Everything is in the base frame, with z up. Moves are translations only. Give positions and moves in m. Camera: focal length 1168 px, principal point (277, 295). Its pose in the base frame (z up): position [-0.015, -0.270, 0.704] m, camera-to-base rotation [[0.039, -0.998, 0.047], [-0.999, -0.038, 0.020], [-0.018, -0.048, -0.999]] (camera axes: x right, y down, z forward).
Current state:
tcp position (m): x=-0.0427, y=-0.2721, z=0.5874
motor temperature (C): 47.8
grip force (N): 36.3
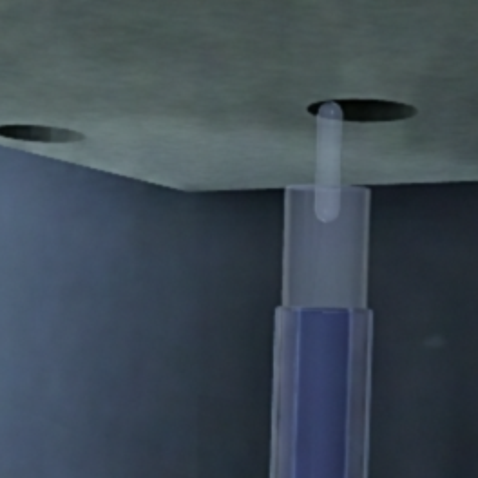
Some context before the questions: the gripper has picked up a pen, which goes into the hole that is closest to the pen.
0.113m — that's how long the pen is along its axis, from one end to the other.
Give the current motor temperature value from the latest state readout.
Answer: 47.8 C
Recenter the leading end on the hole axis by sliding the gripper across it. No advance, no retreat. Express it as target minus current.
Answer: x=0.0000, y=-0.0031, z=-0.0043
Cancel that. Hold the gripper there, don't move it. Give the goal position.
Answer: x=-0.0427, y=-0.2721, z=0.5874
